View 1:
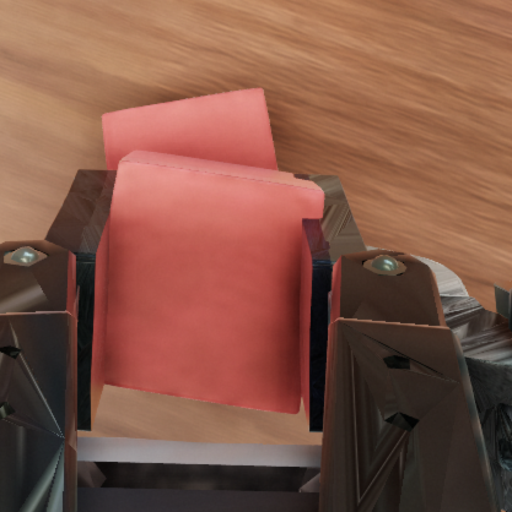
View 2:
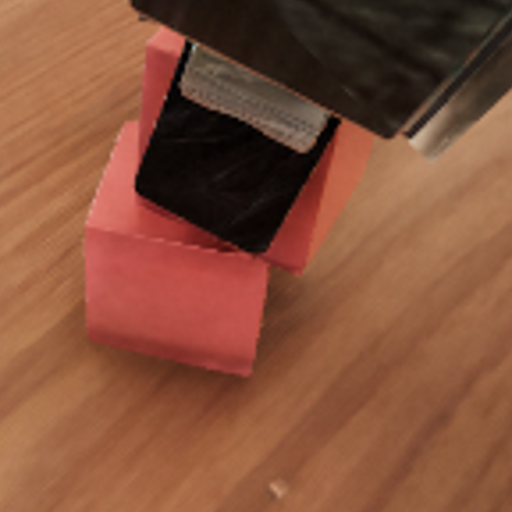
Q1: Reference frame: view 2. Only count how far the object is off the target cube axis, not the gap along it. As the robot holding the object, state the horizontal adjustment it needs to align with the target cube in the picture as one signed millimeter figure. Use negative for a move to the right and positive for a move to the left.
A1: +9.8 mm
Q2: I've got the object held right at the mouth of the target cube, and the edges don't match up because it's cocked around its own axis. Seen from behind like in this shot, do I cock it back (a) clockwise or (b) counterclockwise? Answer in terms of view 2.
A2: b
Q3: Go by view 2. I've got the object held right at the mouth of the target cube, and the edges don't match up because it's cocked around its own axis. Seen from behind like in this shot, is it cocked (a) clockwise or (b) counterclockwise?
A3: a
